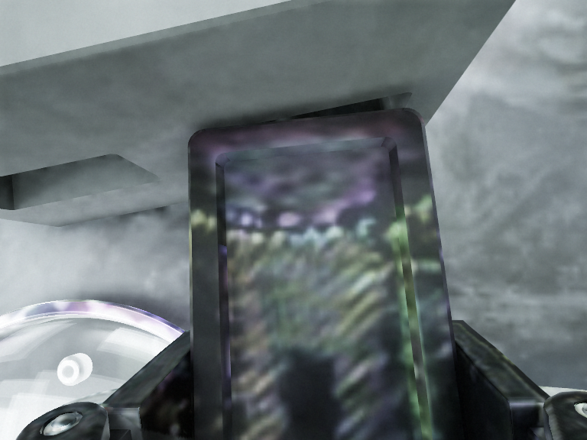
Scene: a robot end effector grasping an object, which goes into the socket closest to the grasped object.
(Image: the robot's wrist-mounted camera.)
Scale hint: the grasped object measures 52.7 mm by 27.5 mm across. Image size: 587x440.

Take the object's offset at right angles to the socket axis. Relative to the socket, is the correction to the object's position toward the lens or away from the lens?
Away from the lens
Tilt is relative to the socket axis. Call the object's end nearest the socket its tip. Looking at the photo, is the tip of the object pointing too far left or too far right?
It's pointing too far right.
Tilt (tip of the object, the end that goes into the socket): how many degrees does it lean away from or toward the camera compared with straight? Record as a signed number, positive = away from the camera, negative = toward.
3°
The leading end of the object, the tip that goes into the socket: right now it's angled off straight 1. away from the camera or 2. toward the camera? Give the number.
1
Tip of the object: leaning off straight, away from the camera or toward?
Away
